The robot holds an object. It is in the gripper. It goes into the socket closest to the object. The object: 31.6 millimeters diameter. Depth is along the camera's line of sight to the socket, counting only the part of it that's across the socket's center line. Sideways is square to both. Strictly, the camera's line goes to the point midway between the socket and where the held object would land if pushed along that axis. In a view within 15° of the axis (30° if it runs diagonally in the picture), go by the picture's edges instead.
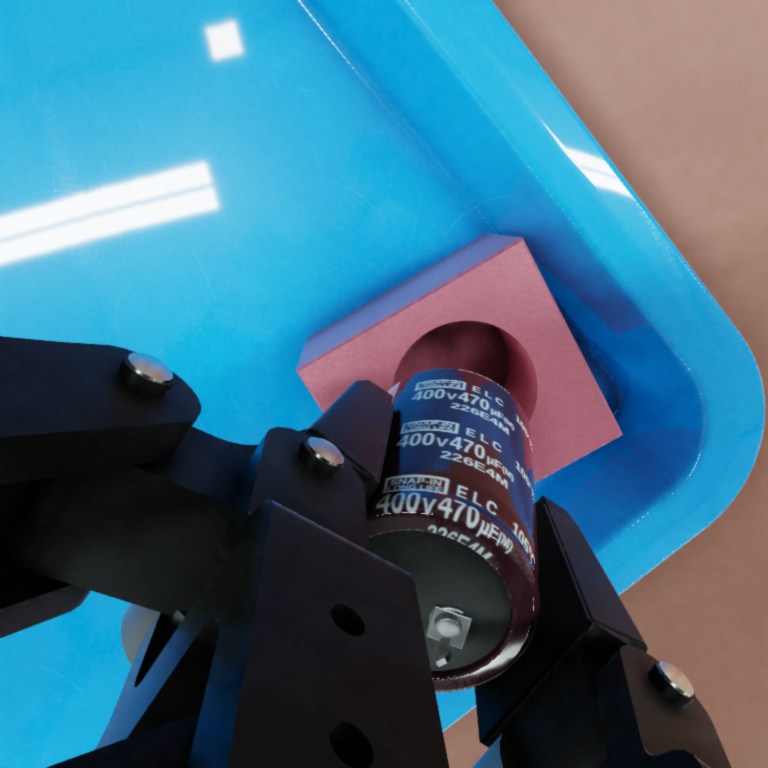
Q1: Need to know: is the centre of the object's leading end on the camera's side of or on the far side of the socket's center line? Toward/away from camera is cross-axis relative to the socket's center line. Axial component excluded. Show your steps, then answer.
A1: Leading end at (449, 441), socket at (465, 393)
Gap along the axis ≈ 19.5 mm
Pushed straight in, it lands at (436, 412)
Its miss has a component of 3.4 px away from the camera
Scale that way ≈ 4.29 px/mm
Offset = 3.4 / 4.29 = 0.8 mm
So: Far side
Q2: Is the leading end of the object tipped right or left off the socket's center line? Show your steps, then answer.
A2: Leading end at (449, 441)
30 mm back along its center line: (432, 533)
If it were straight, that would be at (478, 505)
The difference has a component of 54.8 px left
At about 6.52 px/mm, that's 54.8 / 6.52 = 8.4 mm
Its tail end leans asin(8.4 / 30) = 16° that way, so its leading end points right
So: Right
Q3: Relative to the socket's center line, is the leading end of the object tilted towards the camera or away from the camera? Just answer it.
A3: Towards
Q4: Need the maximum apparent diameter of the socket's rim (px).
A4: 147 px
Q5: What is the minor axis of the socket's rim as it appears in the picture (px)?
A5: 139 px
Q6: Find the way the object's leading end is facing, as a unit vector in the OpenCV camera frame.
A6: [0.18, -0.40, 0.90]
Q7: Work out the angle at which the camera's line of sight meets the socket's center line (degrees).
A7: 18°
